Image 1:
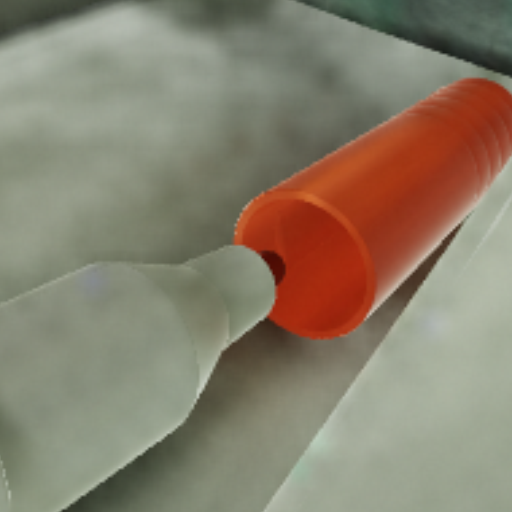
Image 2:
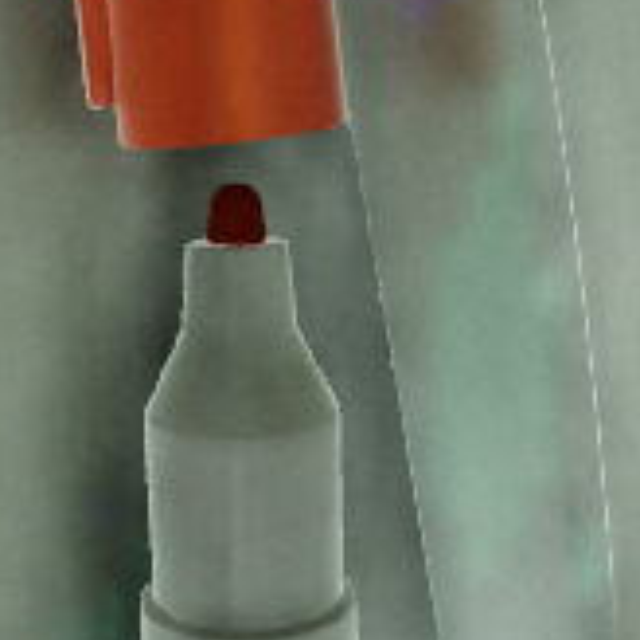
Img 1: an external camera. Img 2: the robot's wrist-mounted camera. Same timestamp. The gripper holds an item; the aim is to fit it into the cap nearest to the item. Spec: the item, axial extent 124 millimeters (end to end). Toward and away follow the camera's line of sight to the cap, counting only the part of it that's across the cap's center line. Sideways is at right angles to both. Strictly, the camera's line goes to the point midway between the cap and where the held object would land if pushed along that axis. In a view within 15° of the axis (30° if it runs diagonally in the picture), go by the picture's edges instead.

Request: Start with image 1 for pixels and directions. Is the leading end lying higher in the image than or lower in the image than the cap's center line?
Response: Higher

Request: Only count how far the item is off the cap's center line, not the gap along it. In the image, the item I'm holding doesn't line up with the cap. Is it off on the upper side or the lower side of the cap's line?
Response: upper

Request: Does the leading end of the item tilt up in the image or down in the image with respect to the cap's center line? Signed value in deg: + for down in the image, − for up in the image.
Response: 5.6

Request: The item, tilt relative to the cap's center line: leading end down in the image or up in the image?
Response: Down

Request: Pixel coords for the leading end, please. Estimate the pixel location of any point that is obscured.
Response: [277, 263]

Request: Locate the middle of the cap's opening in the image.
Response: [302, 266]

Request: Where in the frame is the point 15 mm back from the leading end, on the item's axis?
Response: [138, 342]

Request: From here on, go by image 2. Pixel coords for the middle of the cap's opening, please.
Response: [233, 131]

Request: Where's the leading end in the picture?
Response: [235, 183]

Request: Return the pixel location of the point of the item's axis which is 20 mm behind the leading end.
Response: [243, 465]

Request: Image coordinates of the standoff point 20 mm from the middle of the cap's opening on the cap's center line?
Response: [262, 405]

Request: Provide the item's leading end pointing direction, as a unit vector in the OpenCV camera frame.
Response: [-0.02, -0.99, -0.11]

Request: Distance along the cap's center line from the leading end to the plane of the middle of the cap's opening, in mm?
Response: 3.3 mm

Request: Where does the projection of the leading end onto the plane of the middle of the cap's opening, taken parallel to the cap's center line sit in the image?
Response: [230, 134]

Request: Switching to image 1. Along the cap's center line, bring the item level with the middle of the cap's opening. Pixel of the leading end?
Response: [299, 247]
